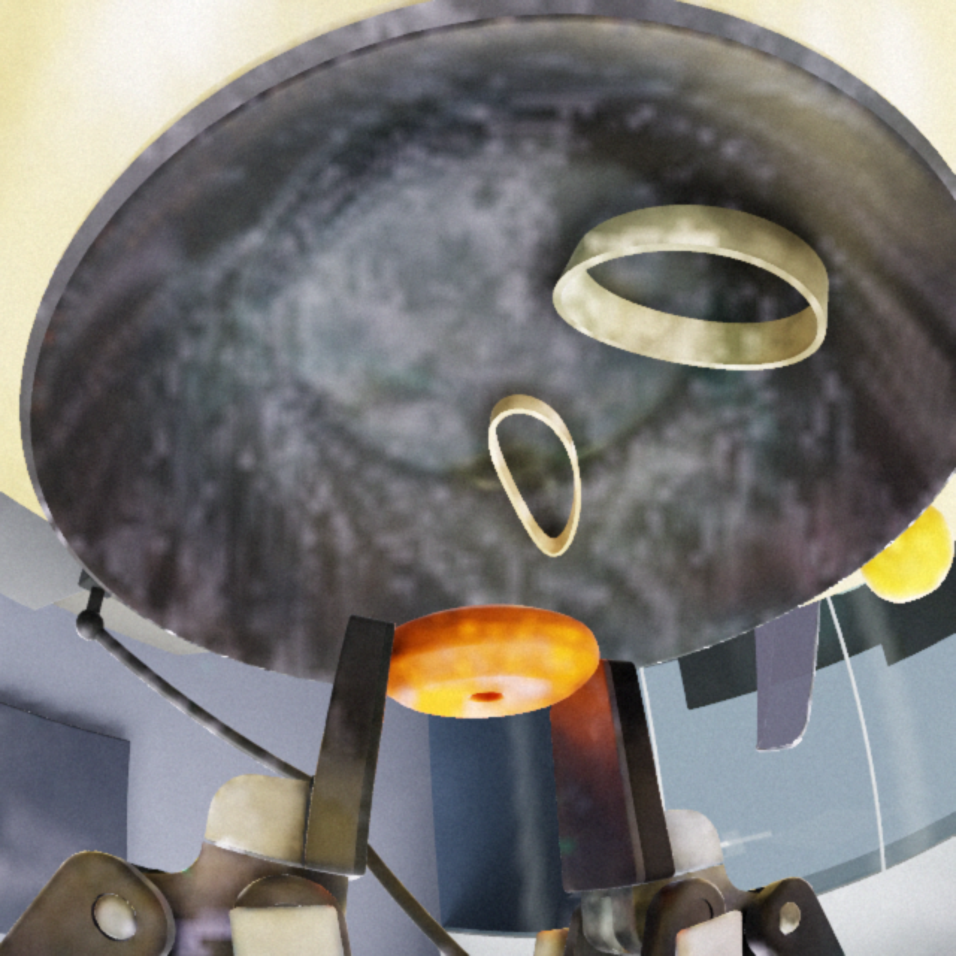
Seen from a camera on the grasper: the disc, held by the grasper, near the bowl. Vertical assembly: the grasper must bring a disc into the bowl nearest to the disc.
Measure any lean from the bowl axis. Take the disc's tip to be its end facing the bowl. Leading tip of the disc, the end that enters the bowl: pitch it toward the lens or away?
Toward the lens

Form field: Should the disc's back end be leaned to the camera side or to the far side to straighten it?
The back end should be leaned 7.2° to the far side.

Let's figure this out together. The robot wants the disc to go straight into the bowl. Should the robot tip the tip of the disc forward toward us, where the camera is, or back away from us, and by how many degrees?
Forward toward us, 7.2 degrees.

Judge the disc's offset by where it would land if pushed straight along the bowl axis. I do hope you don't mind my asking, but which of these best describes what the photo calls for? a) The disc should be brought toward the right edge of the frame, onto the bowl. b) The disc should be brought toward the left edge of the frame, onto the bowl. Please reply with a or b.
a

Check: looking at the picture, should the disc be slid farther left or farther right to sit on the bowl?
Farther right

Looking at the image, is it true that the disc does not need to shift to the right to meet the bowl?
No
